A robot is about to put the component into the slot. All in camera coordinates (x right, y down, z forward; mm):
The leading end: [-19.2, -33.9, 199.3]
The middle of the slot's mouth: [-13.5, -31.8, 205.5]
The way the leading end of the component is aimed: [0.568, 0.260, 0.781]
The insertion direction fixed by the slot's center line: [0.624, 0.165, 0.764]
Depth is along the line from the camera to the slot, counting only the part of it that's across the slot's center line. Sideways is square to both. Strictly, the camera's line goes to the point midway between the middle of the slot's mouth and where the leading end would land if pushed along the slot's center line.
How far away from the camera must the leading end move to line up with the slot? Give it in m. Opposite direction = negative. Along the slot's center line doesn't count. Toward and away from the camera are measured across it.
-0.0006

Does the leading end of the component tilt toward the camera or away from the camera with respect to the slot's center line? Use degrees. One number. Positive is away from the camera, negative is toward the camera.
1

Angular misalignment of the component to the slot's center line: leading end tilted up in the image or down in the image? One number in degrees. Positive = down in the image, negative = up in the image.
6

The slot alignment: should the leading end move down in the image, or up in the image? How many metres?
0.0004 m down
